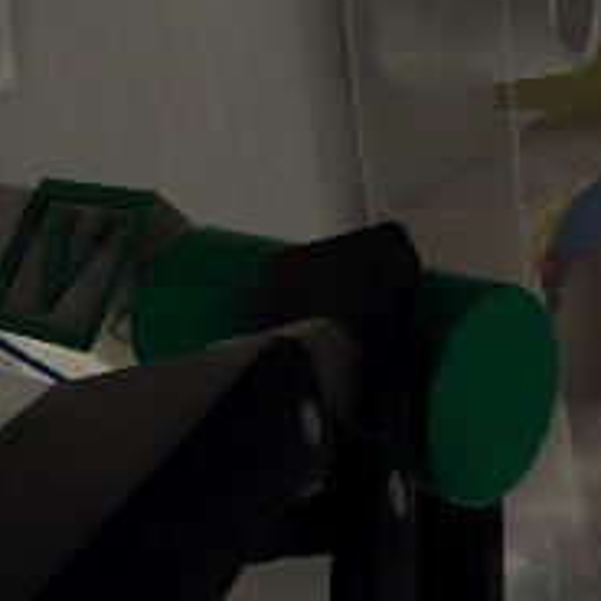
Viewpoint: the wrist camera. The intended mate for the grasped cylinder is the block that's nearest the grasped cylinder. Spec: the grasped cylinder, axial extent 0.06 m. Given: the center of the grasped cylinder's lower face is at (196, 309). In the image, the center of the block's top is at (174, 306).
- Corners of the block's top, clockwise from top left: (159, 190), (247, 265), (188, 417), (88, 354)
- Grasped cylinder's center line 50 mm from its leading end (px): (432, 383)
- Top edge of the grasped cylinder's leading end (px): (217, 226)
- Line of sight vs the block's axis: 50 deg
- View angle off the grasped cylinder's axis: 42 deg
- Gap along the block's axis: 8 mm
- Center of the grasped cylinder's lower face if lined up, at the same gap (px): (209, 314)
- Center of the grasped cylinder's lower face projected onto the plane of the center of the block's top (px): (161, 302)
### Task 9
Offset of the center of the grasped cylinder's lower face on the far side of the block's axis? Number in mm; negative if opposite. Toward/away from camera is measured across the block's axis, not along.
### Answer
-4
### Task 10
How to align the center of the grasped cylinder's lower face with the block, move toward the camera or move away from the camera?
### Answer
Away
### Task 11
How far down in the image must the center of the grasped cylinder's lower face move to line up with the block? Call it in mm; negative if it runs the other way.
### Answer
0
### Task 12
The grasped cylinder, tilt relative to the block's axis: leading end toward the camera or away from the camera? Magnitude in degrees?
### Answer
Away, 10 deg
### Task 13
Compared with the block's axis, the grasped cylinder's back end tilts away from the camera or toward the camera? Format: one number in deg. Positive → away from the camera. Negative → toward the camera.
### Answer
-10
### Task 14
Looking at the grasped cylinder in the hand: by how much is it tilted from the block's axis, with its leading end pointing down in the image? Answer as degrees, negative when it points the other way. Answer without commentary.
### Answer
-3
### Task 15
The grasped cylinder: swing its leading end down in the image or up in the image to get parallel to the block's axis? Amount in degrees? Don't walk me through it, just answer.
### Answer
Down, 3 deg
